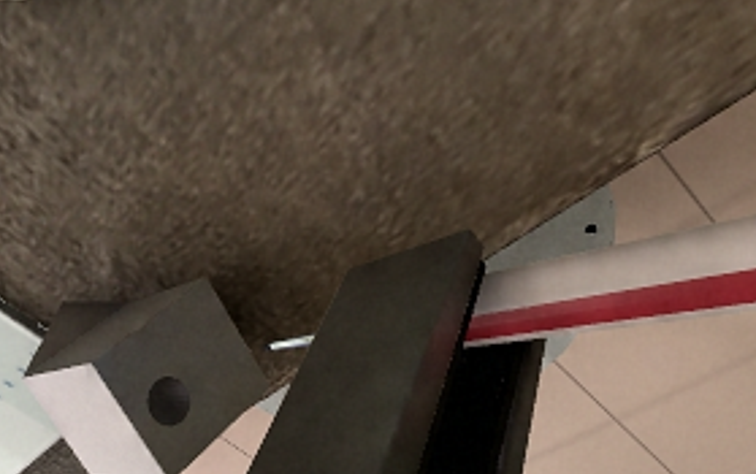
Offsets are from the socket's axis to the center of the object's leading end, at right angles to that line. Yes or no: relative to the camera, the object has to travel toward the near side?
Yes
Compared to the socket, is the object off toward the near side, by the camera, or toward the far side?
Toward the far side, 4.0 mm.
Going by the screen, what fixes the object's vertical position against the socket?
Bring it lower
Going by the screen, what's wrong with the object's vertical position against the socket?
It's high
